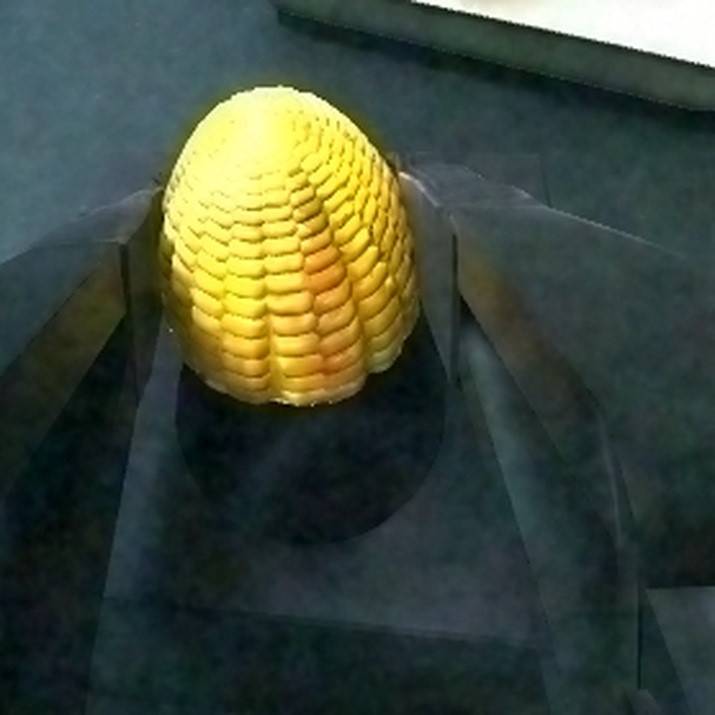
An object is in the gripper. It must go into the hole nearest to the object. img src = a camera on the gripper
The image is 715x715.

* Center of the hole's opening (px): (308, 392)
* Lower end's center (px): (291, 283)
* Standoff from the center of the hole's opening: 15.8 mm
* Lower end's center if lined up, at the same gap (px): (299, 336)
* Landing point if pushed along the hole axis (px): (300, 340)
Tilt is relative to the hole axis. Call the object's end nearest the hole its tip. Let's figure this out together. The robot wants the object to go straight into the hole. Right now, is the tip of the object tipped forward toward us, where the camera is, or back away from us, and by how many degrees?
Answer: Back away from us, 2 degrees.
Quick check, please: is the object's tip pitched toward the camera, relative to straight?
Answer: No
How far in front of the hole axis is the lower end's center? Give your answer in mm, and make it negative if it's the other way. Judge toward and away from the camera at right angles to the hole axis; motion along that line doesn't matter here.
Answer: -8.9
